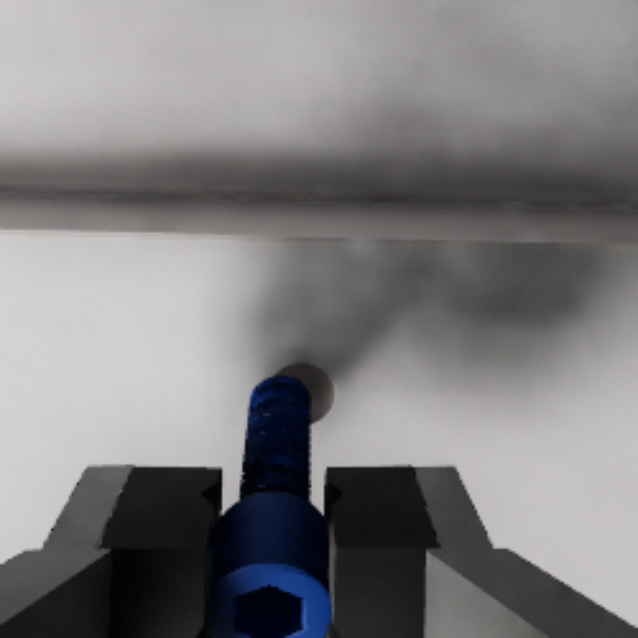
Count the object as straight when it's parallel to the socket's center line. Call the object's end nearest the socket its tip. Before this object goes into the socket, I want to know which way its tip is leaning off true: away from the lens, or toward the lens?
Toward the lens

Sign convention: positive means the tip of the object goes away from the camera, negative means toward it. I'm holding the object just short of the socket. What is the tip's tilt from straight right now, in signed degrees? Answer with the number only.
-7

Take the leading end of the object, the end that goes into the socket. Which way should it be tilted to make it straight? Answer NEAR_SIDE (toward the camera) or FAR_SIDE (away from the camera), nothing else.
FAR_SIDE

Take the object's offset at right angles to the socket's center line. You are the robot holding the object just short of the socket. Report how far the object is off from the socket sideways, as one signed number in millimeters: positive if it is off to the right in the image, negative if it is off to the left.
-2.9 mm

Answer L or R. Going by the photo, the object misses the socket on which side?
L
